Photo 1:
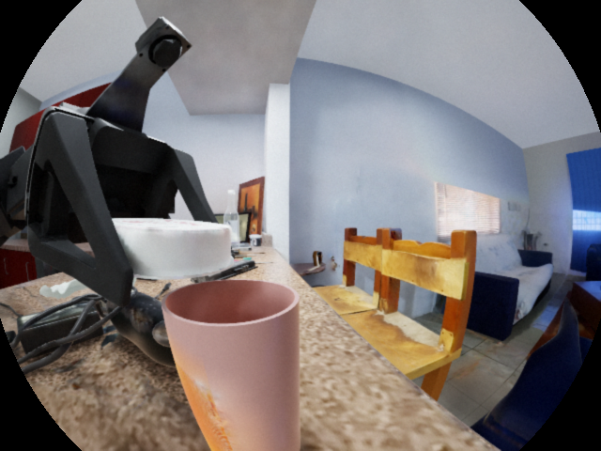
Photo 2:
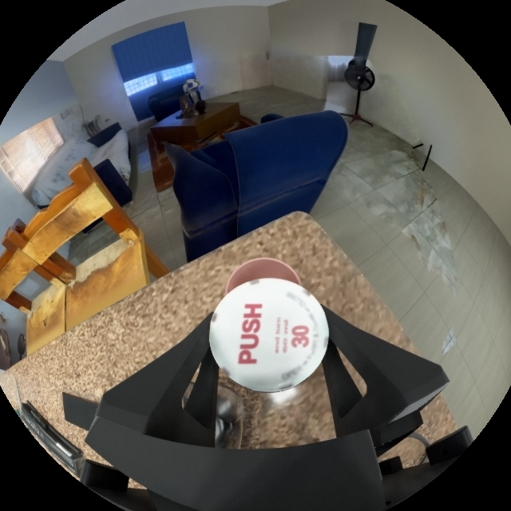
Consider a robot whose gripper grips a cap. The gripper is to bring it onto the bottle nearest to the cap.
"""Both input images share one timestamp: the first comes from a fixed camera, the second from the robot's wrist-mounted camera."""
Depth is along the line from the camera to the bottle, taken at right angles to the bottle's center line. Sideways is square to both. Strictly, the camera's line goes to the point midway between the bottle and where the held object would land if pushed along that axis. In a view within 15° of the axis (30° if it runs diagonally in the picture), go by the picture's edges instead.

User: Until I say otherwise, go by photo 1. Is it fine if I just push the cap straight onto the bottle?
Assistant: No. Swing the cap's upper end 4° to the left and 4° further from the camera, pivoting on its bottom. Shift the cap 23.9 mm to the right and 19.4 mm nearer to the camera. Then guide it straight on.
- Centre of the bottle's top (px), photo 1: [229, 295]
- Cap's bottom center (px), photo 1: [166, 257]
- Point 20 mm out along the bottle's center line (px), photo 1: [226, 240]
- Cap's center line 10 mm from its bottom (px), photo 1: [166, 233]
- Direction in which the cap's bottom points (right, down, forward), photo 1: [-0.08, 1.00, 0.04]
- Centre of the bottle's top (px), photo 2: [263, 291]
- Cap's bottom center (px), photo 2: [269, 337]
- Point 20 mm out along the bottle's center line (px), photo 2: [261, 278]
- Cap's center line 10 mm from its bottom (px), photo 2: [268, 332]
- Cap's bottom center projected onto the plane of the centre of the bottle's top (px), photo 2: [269, 339]
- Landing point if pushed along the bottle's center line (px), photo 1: [168, 285]

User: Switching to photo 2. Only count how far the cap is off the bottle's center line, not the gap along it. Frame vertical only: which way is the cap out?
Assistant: Toward the bottom
